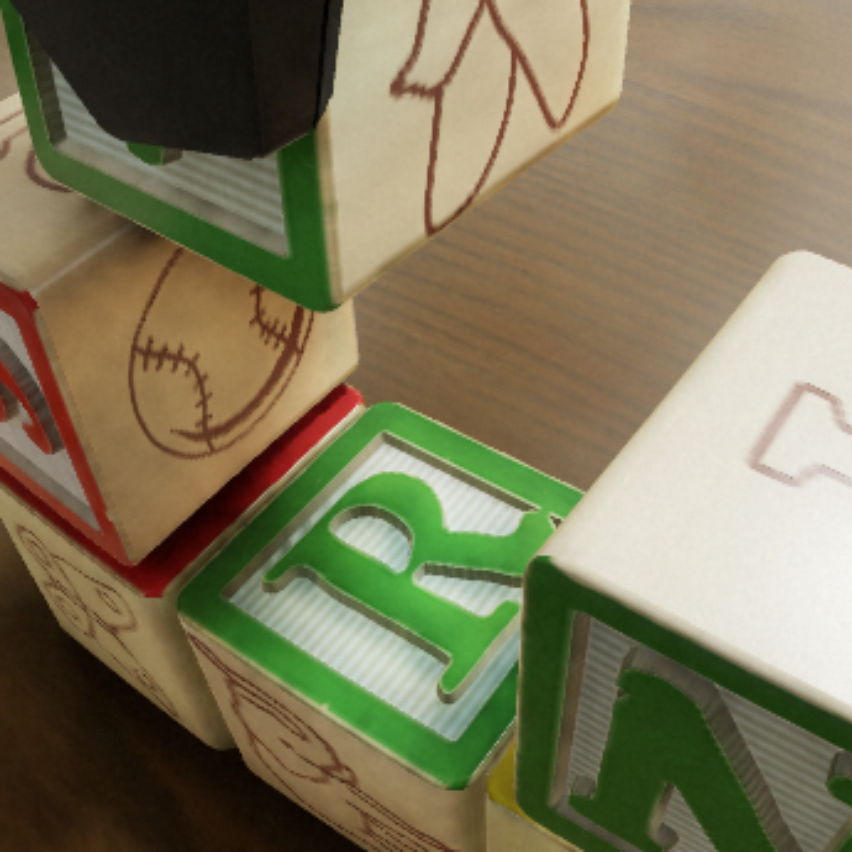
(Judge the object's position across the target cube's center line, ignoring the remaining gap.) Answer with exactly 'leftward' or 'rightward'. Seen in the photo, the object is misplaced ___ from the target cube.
leftward
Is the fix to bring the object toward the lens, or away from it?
Toward the lens, 13 mm.
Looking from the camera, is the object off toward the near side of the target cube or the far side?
Far side
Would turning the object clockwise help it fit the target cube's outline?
No.
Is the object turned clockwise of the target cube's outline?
Yes.
